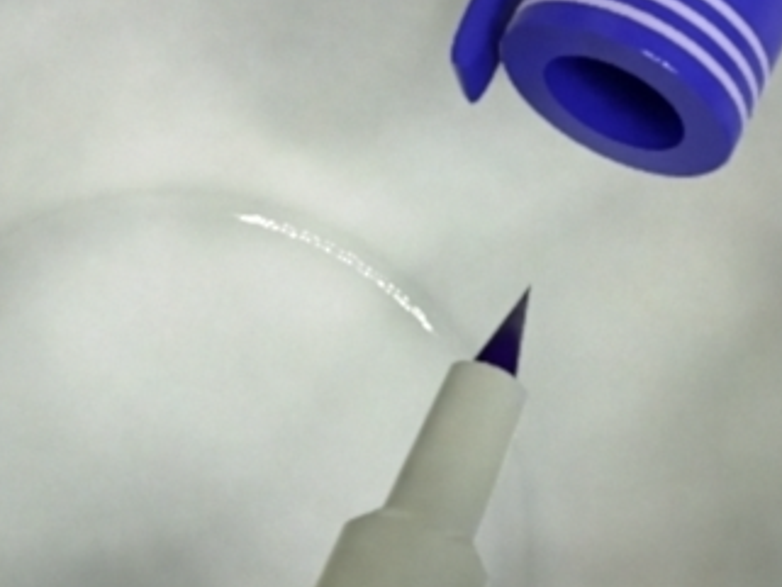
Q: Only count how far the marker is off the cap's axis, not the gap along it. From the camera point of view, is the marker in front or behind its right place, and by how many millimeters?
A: In front, 2 mm

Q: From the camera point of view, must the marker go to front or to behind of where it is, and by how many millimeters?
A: To behind, 2 mm

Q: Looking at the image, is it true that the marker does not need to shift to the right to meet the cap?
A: Yes

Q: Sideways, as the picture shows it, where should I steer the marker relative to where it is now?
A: Further left

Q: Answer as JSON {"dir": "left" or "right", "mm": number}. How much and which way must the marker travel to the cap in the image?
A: {"dir": "left", "mm": 1}

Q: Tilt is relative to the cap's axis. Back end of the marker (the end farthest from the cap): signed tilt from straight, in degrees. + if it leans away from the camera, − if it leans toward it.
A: -5°

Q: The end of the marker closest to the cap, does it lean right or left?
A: It leans left.

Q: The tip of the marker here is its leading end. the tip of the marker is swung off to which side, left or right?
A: left
